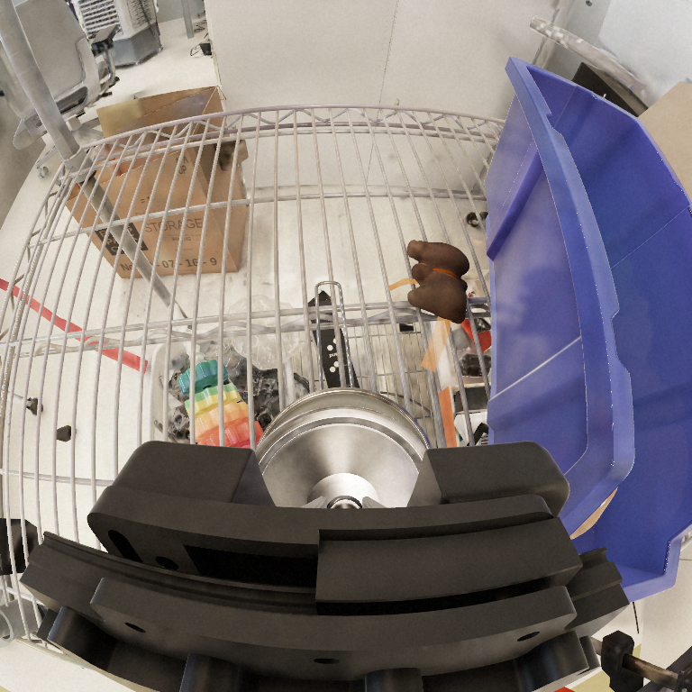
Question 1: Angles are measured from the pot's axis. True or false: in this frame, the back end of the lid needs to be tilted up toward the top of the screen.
True

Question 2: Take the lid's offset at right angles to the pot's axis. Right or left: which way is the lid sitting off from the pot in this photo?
left

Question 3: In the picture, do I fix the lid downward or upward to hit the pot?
Fix it upward in the picture.
